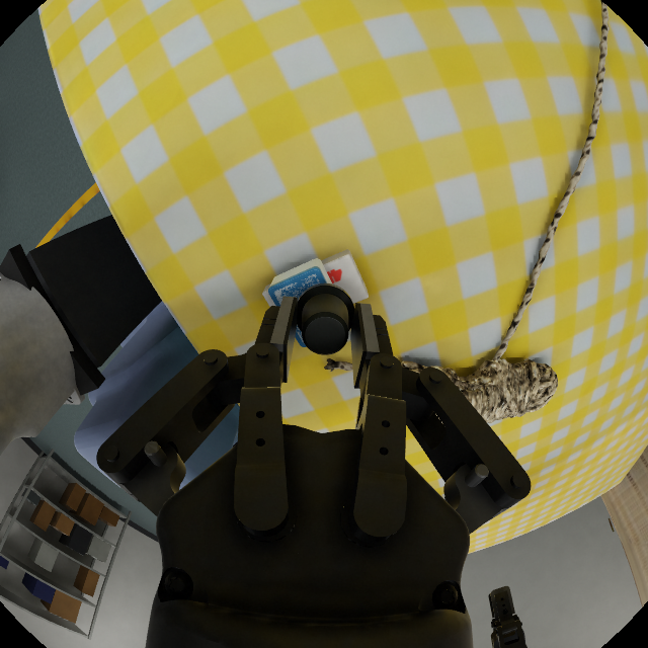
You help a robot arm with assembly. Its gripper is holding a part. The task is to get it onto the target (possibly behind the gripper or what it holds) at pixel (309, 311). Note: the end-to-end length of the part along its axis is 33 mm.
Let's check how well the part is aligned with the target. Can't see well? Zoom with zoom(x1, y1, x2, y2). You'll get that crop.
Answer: zoom(230, 220, 430, 420)
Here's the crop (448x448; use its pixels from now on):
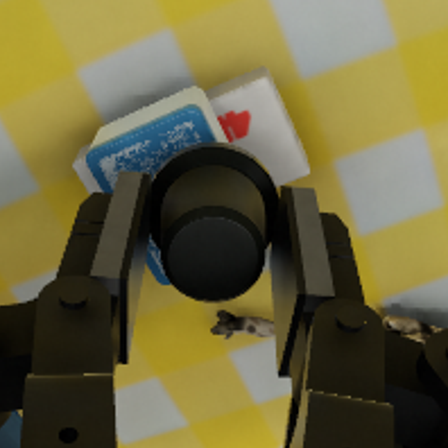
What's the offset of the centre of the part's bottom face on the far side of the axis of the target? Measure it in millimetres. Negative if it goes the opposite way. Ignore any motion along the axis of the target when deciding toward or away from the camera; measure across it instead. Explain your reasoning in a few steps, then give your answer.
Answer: Leading end at x=212, y=204, target at x=177, y=204
Gap along the axis ≈ 4.5 mm
Pushed straight on, it lands at x=212, y=195
Its miss has a component of 12.3 px nearer to the camera
Scale that way ≈ 3.6 px/mm
Offset = 12.3 / 3.6 = 3.4 mm
So: -3.4
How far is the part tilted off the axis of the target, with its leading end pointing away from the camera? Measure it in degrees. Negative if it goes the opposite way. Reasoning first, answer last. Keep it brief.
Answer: If it were straight, the part would be seen about 28° from end-on
It's seen about 18° from end-on
Its tail end leans 28 - 18 = 10° nearer to the camera, so its leading end points further from the camera
So: 10
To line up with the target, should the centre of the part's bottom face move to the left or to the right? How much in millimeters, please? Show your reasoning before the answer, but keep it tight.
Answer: Leading end at x=212, y=204, target at x=177, y=204
Gap along the axis ≈ 4.5 mm
Pushed straight on, it lands at x=212, y=195
Its miss has a component of 34.5 px to the right
Scale that way ≈ 4.08 px/mm
Offset = 34.5 / 4.08 = 8.5 mm
So: 8.5 mm left
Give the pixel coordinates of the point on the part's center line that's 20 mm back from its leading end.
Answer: x=212, y=234
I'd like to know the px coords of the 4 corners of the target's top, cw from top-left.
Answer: x=79, y=156, x=197, y=103, x=269, y=249, x=160, y=290
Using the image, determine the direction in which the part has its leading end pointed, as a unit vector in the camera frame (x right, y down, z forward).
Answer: [0.00, -0.36, 0.93]
